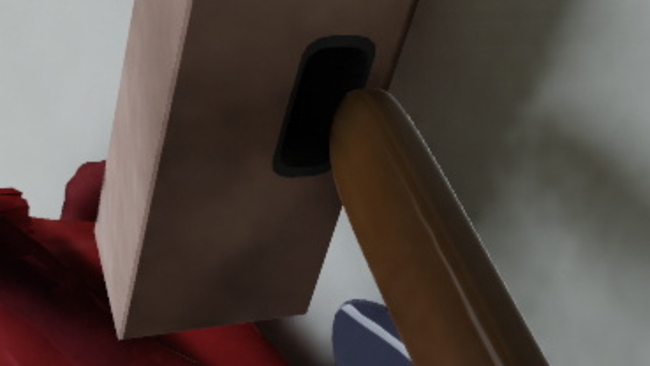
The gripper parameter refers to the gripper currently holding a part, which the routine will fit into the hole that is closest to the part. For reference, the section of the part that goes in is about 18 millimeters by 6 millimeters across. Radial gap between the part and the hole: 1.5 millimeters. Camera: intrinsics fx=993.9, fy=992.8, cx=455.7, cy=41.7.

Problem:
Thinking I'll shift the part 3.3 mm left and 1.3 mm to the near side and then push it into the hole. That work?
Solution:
Not yet. Tilt the part's tail end 2 degrees right and 3 degrees to the near side, pivoting on its leading end. Then make that move, and guide it straight in.
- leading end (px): (349, 108)
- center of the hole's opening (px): (322, 109)
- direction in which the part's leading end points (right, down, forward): [-0.40, -0.63, 0.67]
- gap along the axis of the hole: 1.0 mm
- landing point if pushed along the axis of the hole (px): (347, 104)
